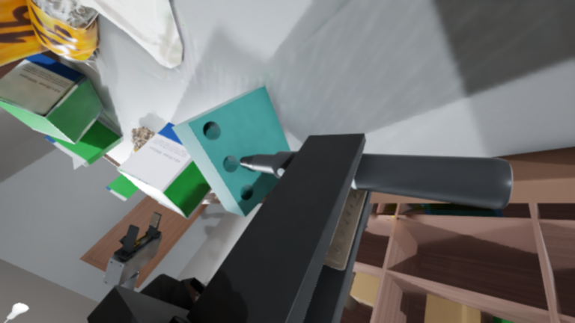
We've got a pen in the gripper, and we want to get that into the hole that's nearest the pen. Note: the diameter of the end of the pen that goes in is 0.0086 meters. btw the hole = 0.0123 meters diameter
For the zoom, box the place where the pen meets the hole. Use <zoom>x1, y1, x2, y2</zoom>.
<zoom>190, 120, 290, 220</zoom>
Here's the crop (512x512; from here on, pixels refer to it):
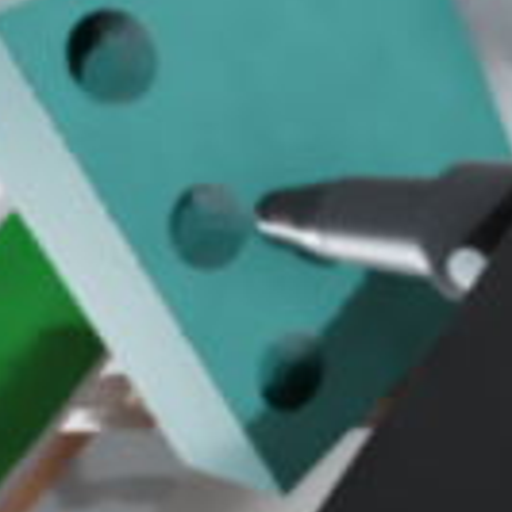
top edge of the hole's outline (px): (211, 182)
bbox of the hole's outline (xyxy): [169, 182, 247, 270]
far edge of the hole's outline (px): (247, 227)
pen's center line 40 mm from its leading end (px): (496, 231)
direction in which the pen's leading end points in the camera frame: [-0.79, -0.06, 0.61]
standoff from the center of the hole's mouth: 10.3 mm
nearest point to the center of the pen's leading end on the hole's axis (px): (253, 228)
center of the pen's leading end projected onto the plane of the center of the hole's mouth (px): (213, 209)
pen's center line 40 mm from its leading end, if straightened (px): (481, 219)

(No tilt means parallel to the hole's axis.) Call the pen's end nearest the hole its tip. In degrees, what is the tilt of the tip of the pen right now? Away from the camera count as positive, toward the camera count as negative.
-4°

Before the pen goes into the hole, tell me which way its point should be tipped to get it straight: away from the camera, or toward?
Away

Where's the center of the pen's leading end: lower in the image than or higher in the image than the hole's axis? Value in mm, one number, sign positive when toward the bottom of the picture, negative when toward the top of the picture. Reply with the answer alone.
-2.4

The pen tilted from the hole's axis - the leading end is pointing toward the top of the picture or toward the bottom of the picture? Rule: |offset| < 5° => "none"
none

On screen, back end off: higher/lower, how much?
Lower, 2°
